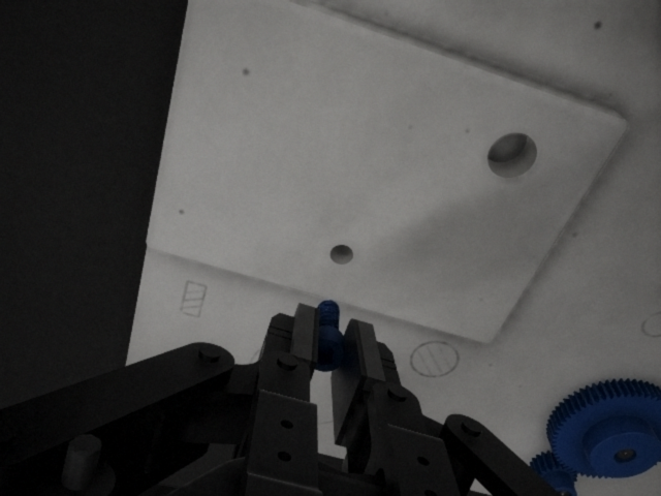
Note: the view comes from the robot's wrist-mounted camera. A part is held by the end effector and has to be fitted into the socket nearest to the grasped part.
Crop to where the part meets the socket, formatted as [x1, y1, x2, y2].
[230, 230, 420, 420]
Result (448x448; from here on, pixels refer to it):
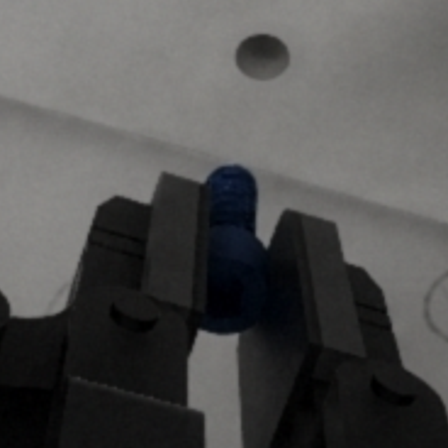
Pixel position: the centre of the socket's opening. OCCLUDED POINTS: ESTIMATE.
[262, 58]
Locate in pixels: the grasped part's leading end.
[231, 188]
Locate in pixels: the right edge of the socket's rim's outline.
[289, 59]
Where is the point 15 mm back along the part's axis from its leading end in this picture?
[227, 243]
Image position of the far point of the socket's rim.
[261, 80]
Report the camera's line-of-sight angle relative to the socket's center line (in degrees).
33
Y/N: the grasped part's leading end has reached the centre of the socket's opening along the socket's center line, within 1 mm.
no
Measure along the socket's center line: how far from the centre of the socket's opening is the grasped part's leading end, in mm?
31.0 mm
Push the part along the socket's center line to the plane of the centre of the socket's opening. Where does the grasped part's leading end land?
[238, 73]
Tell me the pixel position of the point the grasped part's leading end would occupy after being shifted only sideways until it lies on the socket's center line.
[258, 171]
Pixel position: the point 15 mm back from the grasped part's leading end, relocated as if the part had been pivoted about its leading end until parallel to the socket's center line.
[226, 255]
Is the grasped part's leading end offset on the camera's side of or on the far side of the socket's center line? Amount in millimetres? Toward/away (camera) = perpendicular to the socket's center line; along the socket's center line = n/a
3.3 mm to the far side
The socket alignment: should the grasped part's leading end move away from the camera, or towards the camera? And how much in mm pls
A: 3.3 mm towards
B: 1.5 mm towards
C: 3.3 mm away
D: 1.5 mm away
A
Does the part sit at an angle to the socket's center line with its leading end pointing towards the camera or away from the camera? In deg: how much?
8° away
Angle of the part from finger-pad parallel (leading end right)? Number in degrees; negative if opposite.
1
